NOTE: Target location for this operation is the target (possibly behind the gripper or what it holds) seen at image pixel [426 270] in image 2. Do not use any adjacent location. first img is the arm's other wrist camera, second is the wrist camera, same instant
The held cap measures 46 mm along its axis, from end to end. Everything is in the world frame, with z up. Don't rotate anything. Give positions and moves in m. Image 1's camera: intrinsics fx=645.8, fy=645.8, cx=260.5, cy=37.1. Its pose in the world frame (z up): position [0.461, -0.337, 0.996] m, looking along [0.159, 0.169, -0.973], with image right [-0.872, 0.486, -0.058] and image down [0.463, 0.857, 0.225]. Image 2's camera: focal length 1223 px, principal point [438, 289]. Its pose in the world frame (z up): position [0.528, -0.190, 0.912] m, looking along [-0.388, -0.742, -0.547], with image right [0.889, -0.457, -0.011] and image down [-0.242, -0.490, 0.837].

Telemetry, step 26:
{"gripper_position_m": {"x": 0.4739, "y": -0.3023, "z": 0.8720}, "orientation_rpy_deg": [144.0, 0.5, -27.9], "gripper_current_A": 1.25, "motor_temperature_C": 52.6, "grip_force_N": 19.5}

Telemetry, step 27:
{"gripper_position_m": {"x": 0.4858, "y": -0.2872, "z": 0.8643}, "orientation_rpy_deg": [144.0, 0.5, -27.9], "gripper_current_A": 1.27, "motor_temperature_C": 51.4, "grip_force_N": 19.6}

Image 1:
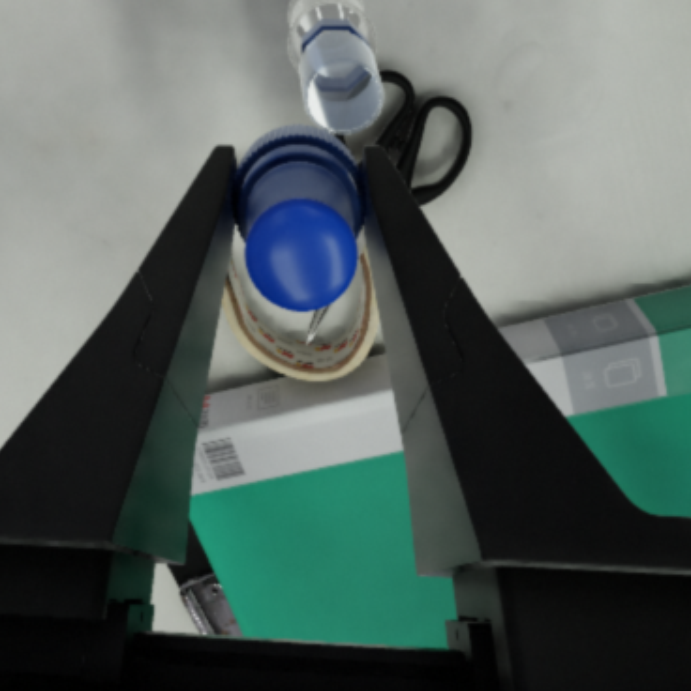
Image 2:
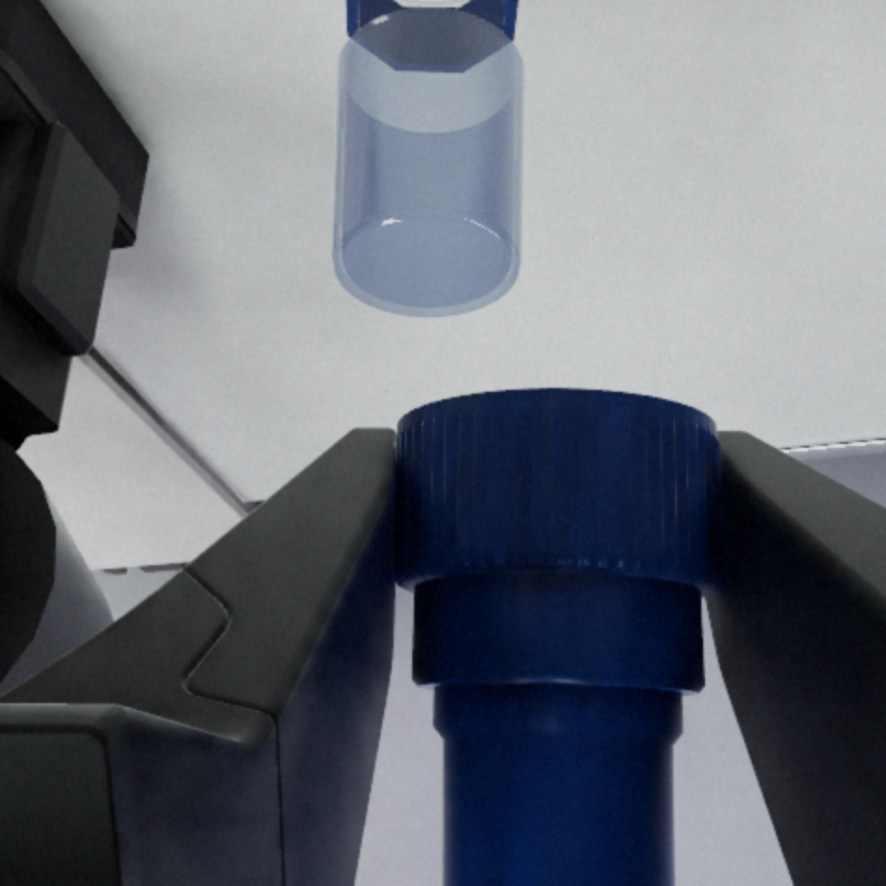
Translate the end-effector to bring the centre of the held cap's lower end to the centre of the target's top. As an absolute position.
{"x": 0.4697, "y": -0.2927, "z": 0.8394}
